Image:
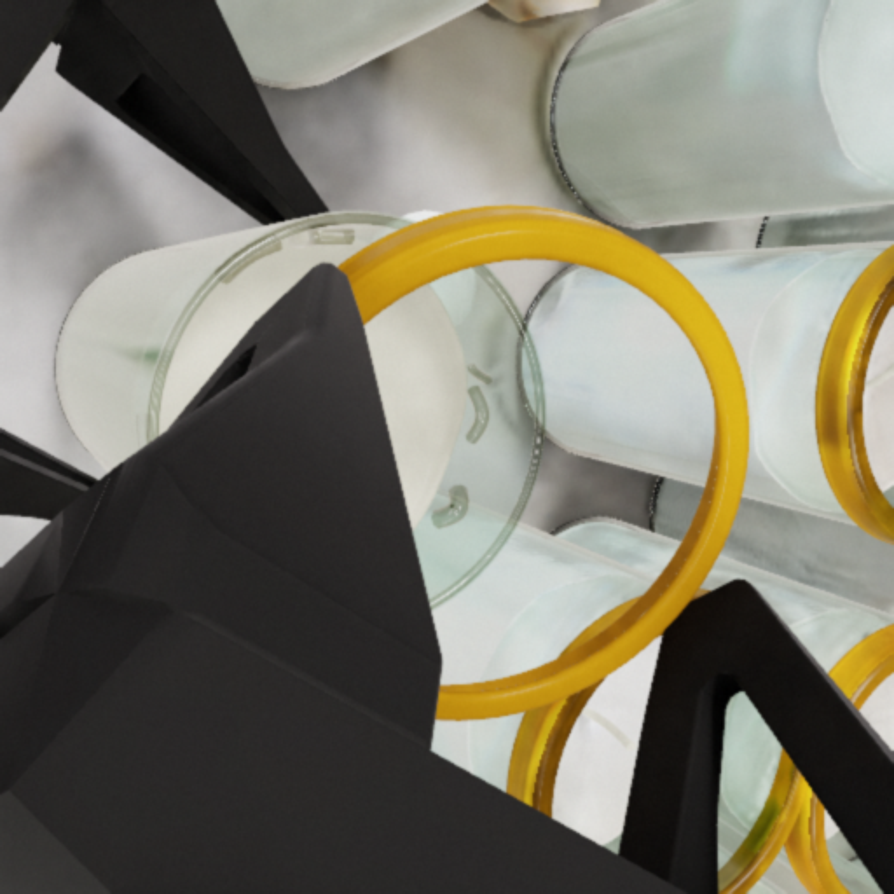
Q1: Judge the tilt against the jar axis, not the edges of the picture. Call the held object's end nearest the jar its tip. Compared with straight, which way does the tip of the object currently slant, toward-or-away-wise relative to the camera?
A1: Away from the camera

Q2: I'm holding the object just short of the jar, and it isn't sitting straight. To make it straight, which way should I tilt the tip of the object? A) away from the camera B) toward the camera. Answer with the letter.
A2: B

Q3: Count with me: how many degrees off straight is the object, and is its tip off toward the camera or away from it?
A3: 4 degrees, away from the camera.

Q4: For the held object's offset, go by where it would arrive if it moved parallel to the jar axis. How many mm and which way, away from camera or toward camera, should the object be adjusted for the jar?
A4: 10.0 mm toward the camera.

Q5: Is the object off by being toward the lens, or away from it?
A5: Away from the lens, 10.0 mm.

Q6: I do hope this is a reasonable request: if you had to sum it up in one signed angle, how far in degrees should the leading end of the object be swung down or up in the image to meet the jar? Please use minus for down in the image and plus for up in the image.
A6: -15°
